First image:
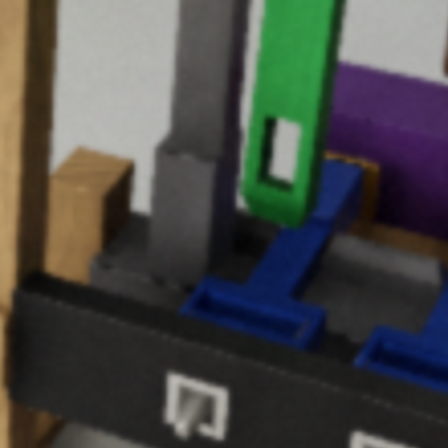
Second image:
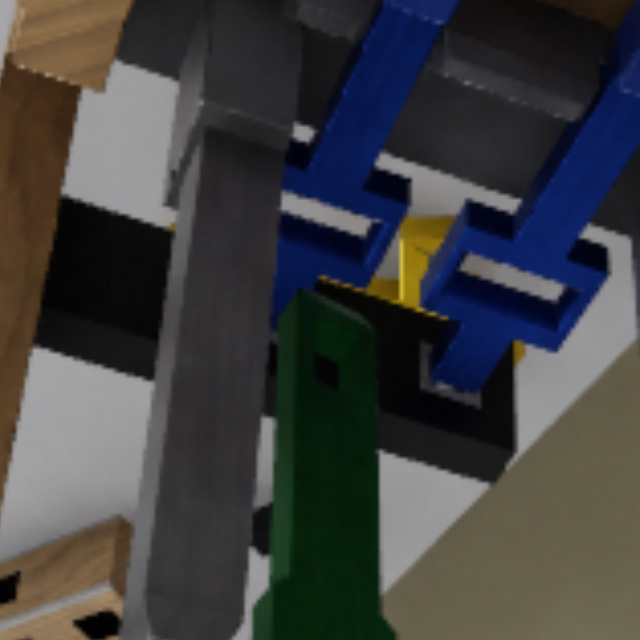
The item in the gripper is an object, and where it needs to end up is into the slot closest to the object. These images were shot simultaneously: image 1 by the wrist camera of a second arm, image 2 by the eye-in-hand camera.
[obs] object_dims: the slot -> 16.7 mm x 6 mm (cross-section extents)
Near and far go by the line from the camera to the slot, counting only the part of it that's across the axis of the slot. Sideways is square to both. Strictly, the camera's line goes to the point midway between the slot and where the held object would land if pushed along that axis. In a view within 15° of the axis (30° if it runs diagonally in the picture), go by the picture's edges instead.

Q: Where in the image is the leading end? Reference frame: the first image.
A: (275, 220)
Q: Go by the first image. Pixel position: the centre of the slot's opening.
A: (251, 312)
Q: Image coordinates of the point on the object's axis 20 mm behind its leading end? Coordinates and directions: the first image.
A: (289, 116)
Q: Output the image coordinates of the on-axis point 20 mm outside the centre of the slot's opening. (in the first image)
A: (261, 216)
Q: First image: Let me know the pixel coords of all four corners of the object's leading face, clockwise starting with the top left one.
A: (244, 214), (252, 208), (307, 227), (299, 233)
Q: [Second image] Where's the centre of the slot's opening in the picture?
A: (313, 225)
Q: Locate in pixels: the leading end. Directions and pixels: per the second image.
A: (327, 306)
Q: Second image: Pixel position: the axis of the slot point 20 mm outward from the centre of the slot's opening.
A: (306, 326)
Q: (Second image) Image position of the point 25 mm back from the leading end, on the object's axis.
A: (326, 430)
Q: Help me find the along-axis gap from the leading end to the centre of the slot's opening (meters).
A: 0.0182 m
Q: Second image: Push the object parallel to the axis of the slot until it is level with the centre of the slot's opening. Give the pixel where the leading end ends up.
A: (333, 214)
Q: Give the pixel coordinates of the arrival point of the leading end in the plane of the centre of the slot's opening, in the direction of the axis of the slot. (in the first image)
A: (267, 308)
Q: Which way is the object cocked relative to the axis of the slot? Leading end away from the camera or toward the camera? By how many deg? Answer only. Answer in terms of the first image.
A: Toward, 5.9 degrees
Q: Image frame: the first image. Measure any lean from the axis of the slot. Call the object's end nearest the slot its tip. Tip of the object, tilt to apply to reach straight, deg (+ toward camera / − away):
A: -5.9°
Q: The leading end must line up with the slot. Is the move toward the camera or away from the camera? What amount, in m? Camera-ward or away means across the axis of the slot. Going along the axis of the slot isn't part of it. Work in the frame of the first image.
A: Toward, 0.0022 m
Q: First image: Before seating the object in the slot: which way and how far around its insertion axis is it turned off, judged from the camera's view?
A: clockwise 9.9°
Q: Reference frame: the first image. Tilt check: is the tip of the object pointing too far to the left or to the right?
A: left
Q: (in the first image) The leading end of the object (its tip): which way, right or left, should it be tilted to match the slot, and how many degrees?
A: Right, 1.6°
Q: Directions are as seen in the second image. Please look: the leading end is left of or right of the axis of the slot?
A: Right
